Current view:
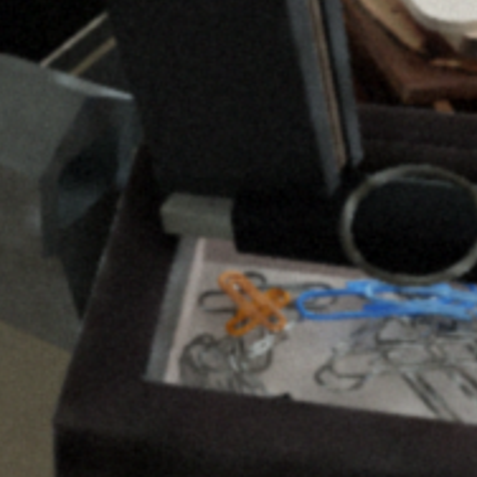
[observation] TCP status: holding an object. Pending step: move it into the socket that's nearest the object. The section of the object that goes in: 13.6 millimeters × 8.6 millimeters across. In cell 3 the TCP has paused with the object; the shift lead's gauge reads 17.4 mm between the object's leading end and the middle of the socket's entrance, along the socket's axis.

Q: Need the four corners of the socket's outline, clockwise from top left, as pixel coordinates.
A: [56, 172], [118, 119], [118, 181], [58, 235]

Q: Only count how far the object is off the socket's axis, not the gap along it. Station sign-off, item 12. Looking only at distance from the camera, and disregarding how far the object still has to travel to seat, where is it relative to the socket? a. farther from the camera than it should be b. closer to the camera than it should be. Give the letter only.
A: b

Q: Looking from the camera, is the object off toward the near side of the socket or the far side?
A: Near side

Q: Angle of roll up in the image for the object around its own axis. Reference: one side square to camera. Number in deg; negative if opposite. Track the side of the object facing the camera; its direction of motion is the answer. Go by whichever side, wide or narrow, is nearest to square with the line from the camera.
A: -34

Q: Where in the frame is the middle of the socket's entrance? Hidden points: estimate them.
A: [88, 177]

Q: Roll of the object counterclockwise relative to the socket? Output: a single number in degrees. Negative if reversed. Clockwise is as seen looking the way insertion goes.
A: 0

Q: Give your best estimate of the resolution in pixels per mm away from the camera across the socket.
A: 3.0

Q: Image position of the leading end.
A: [179, 199]

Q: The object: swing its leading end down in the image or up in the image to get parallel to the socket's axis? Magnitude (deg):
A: 12° up

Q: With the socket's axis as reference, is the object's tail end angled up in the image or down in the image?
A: up

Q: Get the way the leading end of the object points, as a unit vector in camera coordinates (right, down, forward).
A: [-0.87, -0.13, 0.47]

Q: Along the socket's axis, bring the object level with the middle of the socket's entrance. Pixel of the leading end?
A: [81, 162]
